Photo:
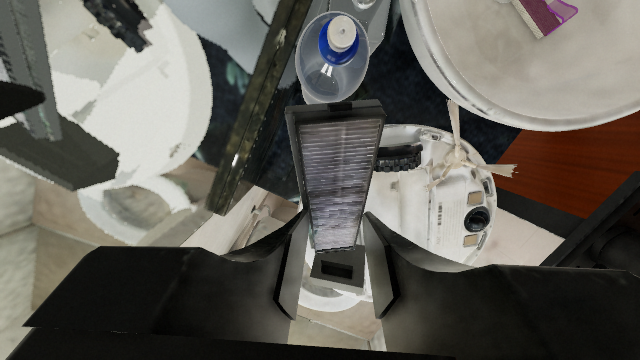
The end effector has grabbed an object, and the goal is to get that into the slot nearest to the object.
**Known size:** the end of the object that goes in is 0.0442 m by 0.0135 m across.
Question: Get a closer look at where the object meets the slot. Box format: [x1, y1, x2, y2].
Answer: [220, 100, 430, 310]
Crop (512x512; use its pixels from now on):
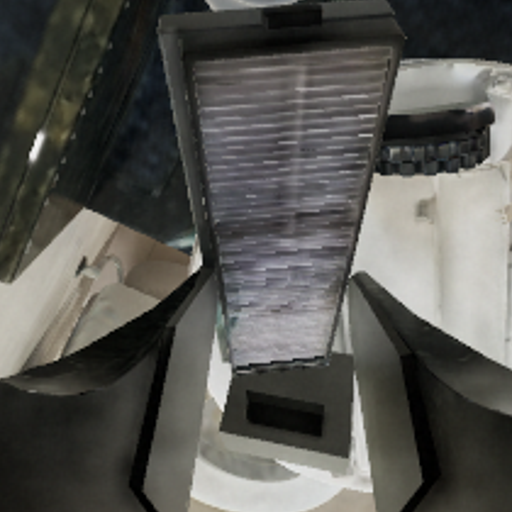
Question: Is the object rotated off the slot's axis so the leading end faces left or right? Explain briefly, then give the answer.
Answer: Leading end at x=273, y=357
50 mm back along its center line: x=274, y=297
If it were straight, that would be at x=265, y=297
The difference has a component of 8.6 px right
At about 2.9 px/mm, that's 8.6 / 2.9 = 3.0 mm
Its rear end leans asin(3.0 / 50) = 3° that way, so its leading end points left
Answer: Left
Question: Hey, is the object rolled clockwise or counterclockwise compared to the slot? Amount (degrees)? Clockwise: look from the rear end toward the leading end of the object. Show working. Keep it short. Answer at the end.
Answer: Across its leading end, its midline runs from x=221, y=363 to x=324, y=352
Matched to the slot, that would run from x=223, y=348 to x=325, y=367
So it's rolled about 18° counterclockwise
Answer: Counterclockwise, 18 degrees
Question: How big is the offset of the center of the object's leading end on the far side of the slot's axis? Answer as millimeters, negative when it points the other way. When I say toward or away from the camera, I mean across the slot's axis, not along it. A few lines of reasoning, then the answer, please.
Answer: Leading end at x=273, y=357, slot at x=281, y=412
Gap along the axis ≈ 103.2 mm
Pushed straight in, it lands at x=282, y=430
Its miss has a component of 18.1 px toward the camera
Scale that way ≈ 1.8 px/mm
Offset = 18.1 / 1.8 = 10.1 mm
Answer: -10.1
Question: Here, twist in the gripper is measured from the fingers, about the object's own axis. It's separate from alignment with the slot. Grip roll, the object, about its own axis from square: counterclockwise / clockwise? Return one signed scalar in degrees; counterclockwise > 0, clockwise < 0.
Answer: 9
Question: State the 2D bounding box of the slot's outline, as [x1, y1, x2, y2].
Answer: [243, 391, 323, 436]
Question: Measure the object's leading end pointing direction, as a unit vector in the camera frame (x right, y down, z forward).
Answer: [0.04, 0.67, 0.74]
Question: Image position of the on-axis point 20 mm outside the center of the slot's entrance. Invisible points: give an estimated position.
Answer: x=280, y=401
